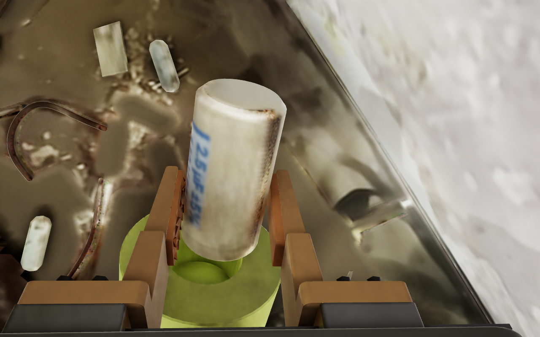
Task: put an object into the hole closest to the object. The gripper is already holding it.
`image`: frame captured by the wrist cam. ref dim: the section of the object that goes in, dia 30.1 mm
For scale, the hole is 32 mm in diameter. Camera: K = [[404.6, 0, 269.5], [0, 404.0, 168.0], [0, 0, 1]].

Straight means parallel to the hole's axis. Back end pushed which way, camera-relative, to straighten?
Toward the camera.
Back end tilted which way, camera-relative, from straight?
Away from the camera.
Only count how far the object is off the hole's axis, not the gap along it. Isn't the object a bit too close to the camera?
Yes
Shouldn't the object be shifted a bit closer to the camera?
No
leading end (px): (219, 235)
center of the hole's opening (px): (205, 253)
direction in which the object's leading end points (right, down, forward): [-0.21, 0.84, 0.50]
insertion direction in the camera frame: [-0.21, 0.81, 0.55]
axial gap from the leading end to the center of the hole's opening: 1.74 cm
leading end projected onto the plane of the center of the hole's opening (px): (213, 265)
